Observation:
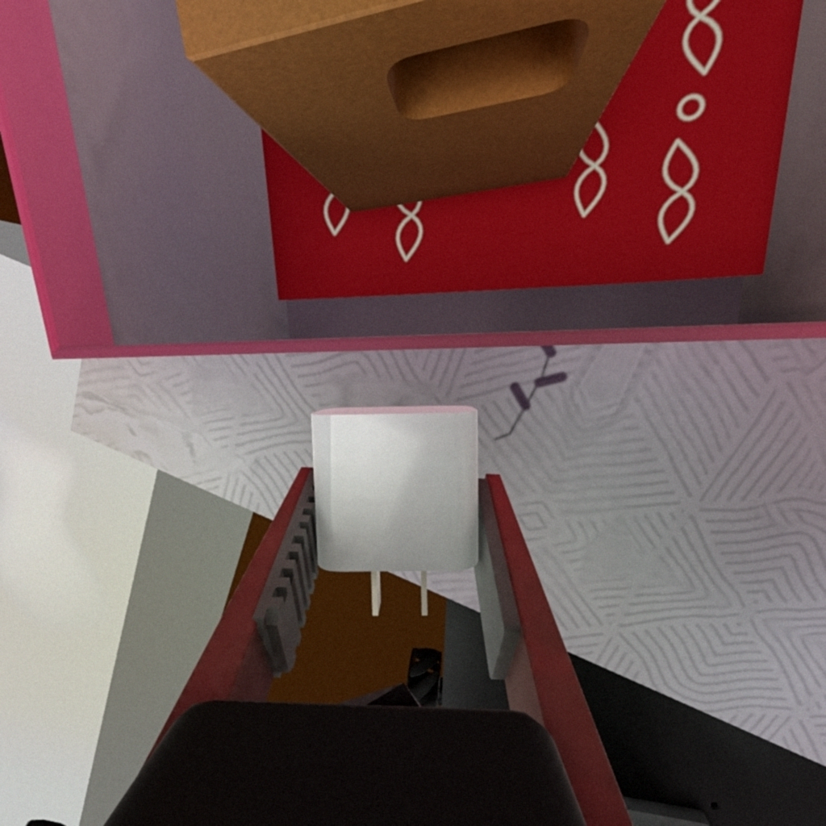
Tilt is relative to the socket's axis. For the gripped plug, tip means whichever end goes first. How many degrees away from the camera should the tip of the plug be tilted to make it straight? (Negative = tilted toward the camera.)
-6°

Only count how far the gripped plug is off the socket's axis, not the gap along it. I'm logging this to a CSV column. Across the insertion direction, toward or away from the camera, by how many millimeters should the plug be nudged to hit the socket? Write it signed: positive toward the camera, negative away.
-4

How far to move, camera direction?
4 mm away from the camera.

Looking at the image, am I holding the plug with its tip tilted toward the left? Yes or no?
No

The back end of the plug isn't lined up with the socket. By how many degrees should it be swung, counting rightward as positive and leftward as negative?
+4°

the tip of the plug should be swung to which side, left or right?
left

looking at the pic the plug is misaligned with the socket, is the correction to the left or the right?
to the right

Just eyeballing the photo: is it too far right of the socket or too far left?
It's too far left.
